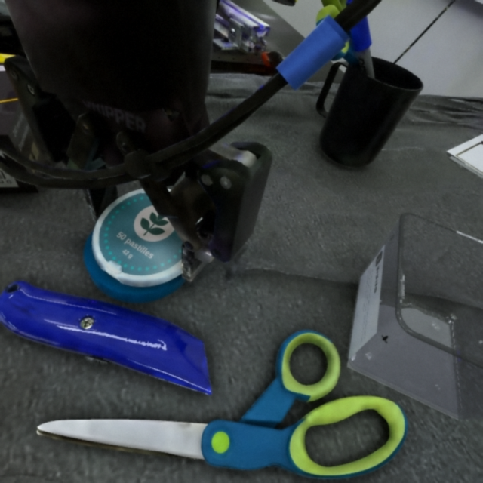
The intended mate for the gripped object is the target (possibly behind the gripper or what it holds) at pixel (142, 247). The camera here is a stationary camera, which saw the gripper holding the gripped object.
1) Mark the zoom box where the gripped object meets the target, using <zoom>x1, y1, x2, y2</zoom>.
<zoom>0, 110, 220, 330</zoom>
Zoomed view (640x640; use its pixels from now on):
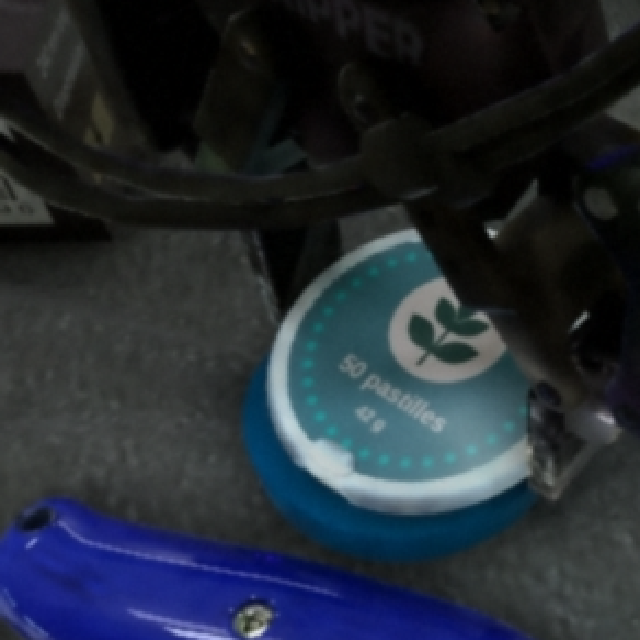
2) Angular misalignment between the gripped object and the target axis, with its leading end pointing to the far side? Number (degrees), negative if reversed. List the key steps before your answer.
Leading end at (435, 361)
10 mm back along its center line: (424, 341)
If it were straight, that would be at (434, 334)
The difference has a component of 5.5 px to the near side
At about 3.2 px/mm, that's 5.5 / 3.2 = 1.7 mm
Its tail end leans asin(1.7 / 10) = 10° that way, so its leading end points to the far side
Answer: 10
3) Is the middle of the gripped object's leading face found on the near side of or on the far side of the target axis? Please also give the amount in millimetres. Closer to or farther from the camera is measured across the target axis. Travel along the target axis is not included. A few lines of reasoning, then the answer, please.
Leading end at (435, 361), target at (412, 400)
Gap along the axis ≈ 13.6 mm
Pushed straight on, it lands at (437, 396)
Its miss has a component of 2.8 px to the far side
Scale that way ≈ 3.1 px/mm
Offset = 2.8 / 3.1 = 0.9 mm
Answer: 0.9 mm to the far side
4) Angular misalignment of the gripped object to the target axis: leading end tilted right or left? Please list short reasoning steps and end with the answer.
Leading end at (435, 361)
10 mm back along its center line: (424, 341)
If it were straight, that would be at (434, 334)
The difference has a component of 10.1 px left
At about 4.45 px/mm, that's 10.1 / 4.45 = 2.3 mm
Its tail end leans asin(2.3 / 10) = 13° that way, so its leading end points right
Answer: Right
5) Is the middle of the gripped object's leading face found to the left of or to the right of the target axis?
Right
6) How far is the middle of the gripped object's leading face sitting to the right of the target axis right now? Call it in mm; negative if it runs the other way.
6.0
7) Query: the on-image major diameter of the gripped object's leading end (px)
330
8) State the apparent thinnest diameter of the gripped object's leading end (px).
274
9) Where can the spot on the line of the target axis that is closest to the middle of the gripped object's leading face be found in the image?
(409, 366)
